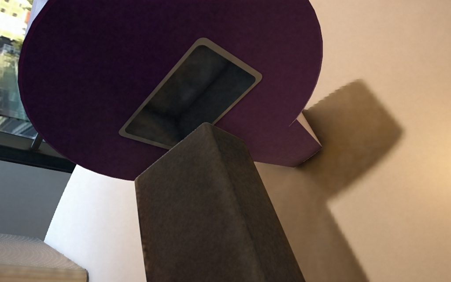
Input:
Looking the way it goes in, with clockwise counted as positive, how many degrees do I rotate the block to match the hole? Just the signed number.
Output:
-5

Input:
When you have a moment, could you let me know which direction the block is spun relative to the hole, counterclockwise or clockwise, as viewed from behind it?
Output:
Clockwise

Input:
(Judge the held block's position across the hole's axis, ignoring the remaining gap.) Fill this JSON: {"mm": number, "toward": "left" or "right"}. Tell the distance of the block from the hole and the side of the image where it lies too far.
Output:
{"mm": 6.8, "toward": "left"}

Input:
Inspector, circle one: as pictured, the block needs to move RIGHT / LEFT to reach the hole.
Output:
Right

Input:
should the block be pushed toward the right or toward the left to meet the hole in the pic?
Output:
toward the right

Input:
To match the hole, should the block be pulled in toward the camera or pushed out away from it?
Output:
Pulled in

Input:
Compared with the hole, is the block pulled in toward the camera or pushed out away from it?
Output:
Pushed out

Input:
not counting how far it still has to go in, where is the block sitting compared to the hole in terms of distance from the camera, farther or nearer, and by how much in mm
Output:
farther, 20.5 mm
